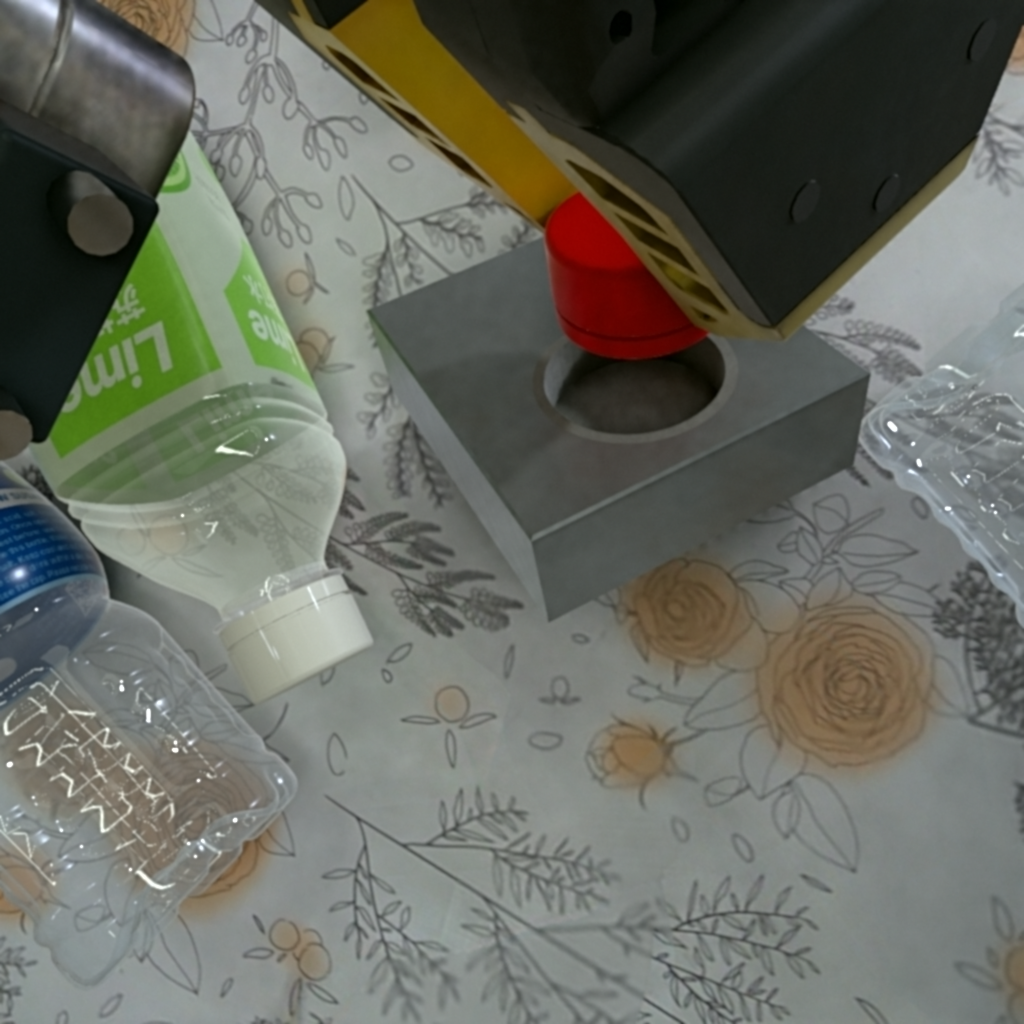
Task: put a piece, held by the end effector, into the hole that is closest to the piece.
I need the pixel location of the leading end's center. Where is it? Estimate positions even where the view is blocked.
x=641, y=302

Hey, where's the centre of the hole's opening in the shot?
x=633, y=372

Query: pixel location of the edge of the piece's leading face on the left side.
x=557, y=312

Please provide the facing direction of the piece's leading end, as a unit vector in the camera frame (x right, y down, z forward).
[0.18, 0.63, 0.75]

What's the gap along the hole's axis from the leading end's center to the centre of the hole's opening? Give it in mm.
10.7 mm

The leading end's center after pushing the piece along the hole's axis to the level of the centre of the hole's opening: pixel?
x=644, y=351

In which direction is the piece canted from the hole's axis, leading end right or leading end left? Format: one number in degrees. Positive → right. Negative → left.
+1.4

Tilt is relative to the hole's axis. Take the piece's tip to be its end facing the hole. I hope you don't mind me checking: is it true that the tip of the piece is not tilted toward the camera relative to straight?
Yes

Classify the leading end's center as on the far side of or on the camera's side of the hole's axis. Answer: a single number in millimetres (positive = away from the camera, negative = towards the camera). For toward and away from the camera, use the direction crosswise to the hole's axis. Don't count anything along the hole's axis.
+5.4

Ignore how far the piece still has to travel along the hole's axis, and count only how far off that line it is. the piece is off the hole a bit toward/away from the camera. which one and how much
away, 5.4 mm
